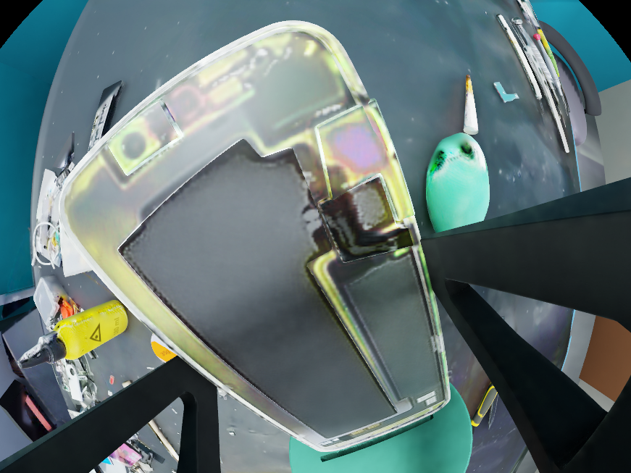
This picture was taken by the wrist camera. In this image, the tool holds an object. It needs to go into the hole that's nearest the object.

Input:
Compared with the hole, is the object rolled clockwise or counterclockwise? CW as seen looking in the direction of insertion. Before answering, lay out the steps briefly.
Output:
Across its leading end, its midline runs from (334, 449) to (437, 409)
Matched to the hole, that would run from (335, 451) to (436, 408)
So it's rolled about 2° clockwise
=> clockwise
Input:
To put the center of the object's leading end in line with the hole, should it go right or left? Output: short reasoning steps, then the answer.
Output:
Leading end at (385, 432), hole at (376, 440)
Gap along the axis ≈ 24.8 mm
Pushed straight in, it lands at (390, 438)
Its miss has a component of 14.1 px right
Scale that way ≈ 1.57 px/mm
Offset = 14.1 / 1.57 = 9.0 mm
=> left
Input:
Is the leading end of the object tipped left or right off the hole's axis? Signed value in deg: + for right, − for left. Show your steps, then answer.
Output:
Leading end at (385, 432)
50 mm back along its center line: (359, 397)
If it were straight, that would be at (369, 410)
The difference has a component of 9.7 px left
At about 2.52 px/mm, that's 9.7 / 2.52 = 3.8 mm
Its back end leans asin(3.8 / 50) = 4° that way, so its leading end points right
=> 4
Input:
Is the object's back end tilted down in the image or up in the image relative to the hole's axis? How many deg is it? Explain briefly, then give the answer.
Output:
Leading end at (385, 432)
50 mm back along its center line: (359, 397)
If it were straight, that would be at (369, 410)
The difference has a component of 15.1 px up in the image
At about 2.34 px/mm, that's 15.1 / 2.34 = 6.5 mm
Its back end leans asin(6.5 / 50) = 7° that way, so its leading end points down in the image
=> 7 degrees up
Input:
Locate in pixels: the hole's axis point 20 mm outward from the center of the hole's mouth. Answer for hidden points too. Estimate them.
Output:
(371, 435)
